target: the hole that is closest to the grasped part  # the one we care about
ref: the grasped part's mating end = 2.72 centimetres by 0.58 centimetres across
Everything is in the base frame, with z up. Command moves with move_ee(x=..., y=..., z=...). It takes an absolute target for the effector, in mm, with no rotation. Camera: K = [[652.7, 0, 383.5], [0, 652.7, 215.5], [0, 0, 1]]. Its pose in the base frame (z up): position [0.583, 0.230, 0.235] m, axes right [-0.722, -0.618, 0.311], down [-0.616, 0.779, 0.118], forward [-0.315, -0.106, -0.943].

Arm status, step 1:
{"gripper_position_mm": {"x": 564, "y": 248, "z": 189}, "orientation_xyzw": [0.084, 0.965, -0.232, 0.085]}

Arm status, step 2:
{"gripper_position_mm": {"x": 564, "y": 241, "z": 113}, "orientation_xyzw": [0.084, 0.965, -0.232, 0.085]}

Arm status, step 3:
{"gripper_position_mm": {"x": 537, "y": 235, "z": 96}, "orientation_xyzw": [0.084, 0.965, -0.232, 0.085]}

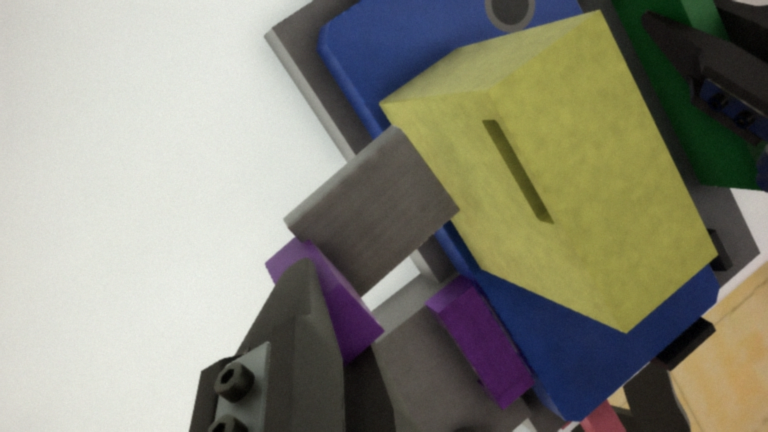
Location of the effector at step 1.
{"x": 564, "y": 248, "z": 189}
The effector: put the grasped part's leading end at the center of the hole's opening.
move_ee(x=523, y=224, z=108)
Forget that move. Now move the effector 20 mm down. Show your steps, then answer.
Now at {"x": 537, "y": 235, "z": 96}
Move by {"x": 0, "y": 0, "z": -20}
x: 537 + 0 = 537
y: 235 + 0 = 235
z: 96 - 20 = 76
Final answer: move_ee(x=537, y=235, z=76)
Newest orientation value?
[0.084, 0.965, -0.232, 0.085]
